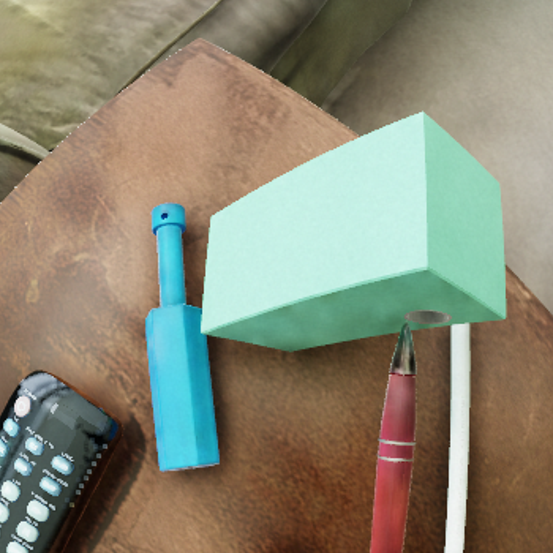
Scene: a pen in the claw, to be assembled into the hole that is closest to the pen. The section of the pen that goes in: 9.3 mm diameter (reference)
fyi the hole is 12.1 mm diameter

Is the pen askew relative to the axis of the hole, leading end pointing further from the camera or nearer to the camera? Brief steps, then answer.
If it were straight, the pen would be seen about 73° from end-on
It's seen about 85° from end-on
Its back end leans 85 - 73 = 12° further from the camera, so its leading end points nearer to the camera
Answer: Nearer
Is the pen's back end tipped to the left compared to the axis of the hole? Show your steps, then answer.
Leading end at [406, 320]
50 mm back along its center line: [393, 480]
If it were straight, that would be at [401, 485]
The difference has a component of 8.6 px to the left
At about 3.28 px/mm, that's 8.6 / 3.28 = 2.6 mm
Its back end leans asin(2.6 / 50) = 3° that way, so its leading end points to the right
Answer: Yes
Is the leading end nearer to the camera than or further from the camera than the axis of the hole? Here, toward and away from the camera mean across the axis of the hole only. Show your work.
Leading end at [406, 320], hole at [427, 317]
Gap along the axis ≈ 0.1 mm
Pushed straight in, it lands at [406, 320]
Its miss has a component of 3.7 px further from the camera
Scale that way ≈ 0.98 px/mm
Offset = 3.7 / 0.98 = 3.8 mm
Answer: Further
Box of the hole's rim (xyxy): [406, 310, 448, 323]
